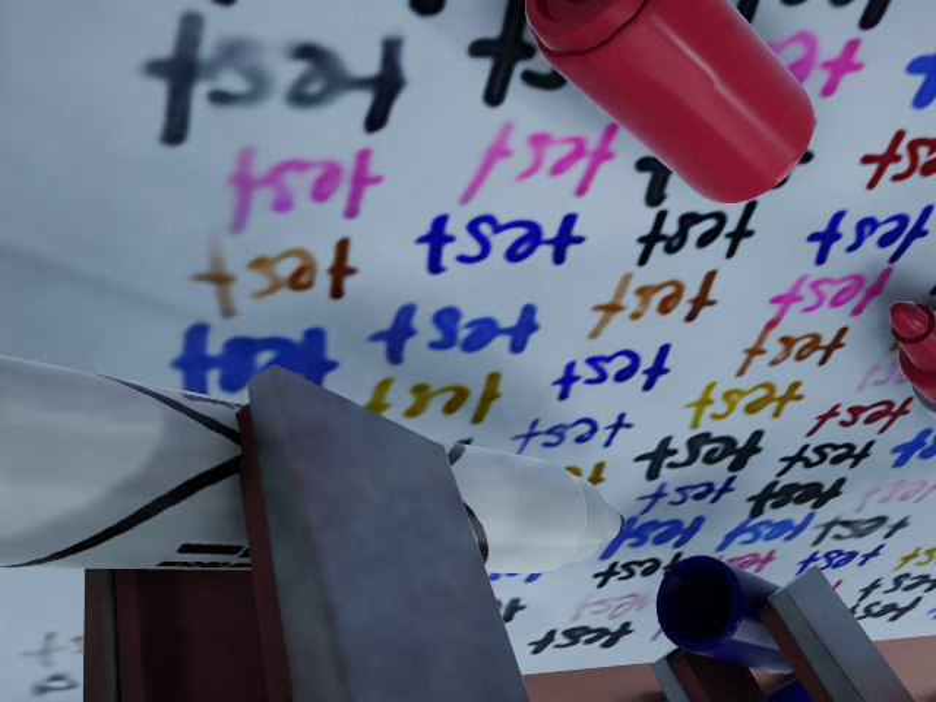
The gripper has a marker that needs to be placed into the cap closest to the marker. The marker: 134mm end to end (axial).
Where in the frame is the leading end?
[621, 524]
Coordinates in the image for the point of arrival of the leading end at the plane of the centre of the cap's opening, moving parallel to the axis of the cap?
[689, 551]
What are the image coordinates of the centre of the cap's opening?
[696, 602]
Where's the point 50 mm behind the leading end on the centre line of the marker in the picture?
[444, 506]
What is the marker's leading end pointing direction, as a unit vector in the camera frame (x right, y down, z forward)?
[0.55, 0.17, 0.82]
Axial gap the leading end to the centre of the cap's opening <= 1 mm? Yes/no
no
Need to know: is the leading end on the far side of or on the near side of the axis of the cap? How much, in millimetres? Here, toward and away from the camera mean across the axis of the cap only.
far side, 4.5 mm
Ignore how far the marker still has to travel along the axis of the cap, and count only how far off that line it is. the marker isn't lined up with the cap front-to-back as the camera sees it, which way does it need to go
forward, toward the camera
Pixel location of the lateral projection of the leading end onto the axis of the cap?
[627, 578]
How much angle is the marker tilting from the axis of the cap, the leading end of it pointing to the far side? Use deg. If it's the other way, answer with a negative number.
10
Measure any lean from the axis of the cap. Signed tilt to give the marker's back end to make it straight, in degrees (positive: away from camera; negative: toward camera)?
+10°
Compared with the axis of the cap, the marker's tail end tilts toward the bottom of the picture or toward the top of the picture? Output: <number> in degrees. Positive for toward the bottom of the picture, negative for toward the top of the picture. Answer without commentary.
7
